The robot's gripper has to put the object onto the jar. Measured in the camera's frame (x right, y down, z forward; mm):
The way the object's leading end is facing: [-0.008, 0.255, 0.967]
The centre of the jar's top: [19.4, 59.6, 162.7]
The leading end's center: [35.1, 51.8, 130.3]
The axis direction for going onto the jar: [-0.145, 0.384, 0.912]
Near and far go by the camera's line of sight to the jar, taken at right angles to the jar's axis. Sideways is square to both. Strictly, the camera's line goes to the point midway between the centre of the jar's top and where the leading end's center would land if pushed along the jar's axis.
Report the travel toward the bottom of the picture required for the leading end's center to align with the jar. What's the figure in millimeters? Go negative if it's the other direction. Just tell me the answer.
-6.5
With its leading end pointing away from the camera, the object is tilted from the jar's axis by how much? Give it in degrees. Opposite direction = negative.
9
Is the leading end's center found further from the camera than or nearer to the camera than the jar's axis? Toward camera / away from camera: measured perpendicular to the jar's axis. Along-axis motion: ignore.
further
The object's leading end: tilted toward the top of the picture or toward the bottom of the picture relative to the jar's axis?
up
